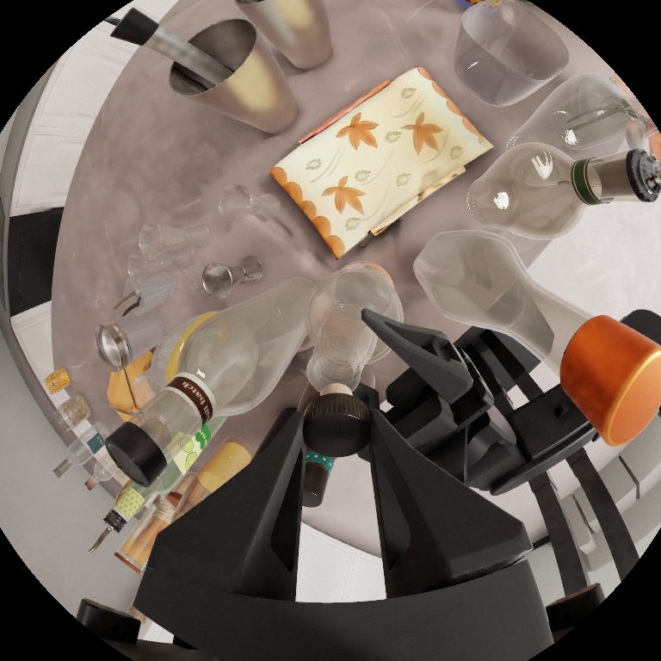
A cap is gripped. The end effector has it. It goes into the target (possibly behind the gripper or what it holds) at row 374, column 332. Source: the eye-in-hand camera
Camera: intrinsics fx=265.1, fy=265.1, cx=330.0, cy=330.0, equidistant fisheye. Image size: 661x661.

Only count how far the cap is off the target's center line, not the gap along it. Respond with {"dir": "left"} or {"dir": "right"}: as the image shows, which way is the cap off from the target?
{"dir": "right"}
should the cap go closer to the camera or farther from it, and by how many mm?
farther from the camera, 2 mm
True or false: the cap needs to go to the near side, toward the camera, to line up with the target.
False
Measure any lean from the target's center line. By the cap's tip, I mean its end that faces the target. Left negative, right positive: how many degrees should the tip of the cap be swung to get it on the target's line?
12°
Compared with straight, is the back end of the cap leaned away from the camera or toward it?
Away from the camera
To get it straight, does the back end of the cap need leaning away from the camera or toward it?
Toward the camera
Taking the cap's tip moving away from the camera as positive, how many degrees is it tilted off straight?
-2°
